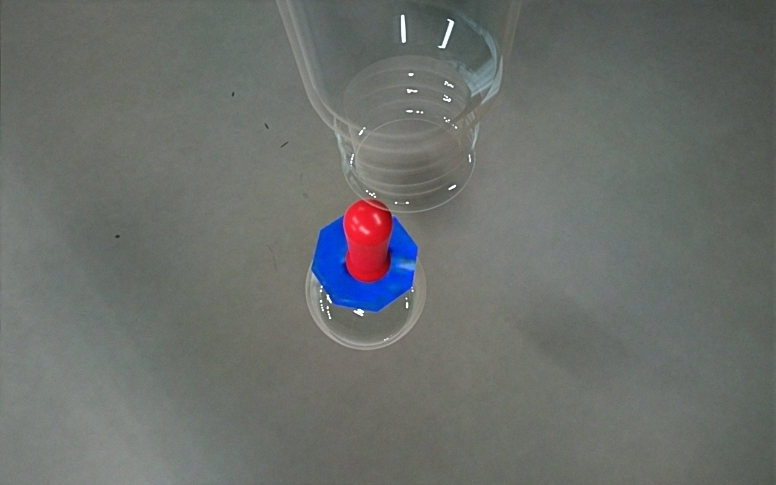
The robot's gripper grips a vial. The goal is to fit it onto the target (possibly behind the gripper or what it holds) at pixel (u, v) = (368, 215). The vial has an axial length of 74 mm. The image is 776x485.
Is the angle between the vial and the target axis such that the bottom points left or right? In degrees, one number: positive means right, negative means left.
8.4
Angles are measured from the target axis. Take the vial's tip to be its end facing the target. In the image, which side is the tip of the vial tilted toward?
Right
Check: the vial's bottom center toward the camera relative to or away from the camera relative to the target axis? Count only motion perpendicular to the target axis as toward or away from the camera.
Away
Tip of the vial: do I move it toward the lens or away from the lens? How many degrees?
Away from the lens, 9.9°
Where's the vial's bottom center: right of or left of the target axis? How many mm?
Right, 7.1 mm
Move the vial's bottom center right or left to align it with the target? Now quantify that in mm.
Left, 7.1 mm
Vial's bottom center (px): (408, 159)
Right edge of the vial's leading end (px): (475, 160)
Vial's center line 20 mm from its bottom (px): (402, 59)
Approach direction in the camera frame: [-0.05, 0.30, 0.95]
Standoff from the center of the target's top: 26.7 mm
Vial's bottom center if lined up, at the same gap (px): (368, 159)
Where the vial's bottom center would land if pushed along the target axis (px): (397, 215)
